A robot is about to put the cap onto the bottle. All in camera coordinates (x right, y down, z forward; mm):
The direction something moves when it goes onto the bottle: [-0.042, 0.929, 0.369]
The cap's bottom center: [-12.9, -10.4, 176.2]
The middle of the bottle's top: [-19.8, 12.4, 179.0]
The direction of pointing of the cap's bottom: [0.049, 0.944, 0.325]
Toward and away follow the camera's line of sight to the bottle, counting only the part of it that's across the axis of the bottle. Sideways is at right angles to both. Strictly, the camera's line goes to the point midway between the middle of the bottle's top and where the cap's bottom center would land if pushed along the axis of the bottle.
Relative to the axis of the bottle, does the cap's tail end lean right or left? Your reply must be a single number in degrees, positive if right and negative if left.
-5.0
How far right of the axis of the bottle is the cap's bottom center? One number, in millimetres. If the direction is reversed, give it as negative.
6.5
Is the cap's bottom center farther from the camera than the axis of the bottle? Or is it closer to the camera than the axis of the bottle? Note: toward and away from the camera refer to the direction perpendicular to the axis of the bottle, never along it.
farther
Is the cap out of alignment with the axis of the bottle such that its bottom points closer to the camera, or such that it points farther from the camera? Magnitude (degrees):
closer, 3.1°
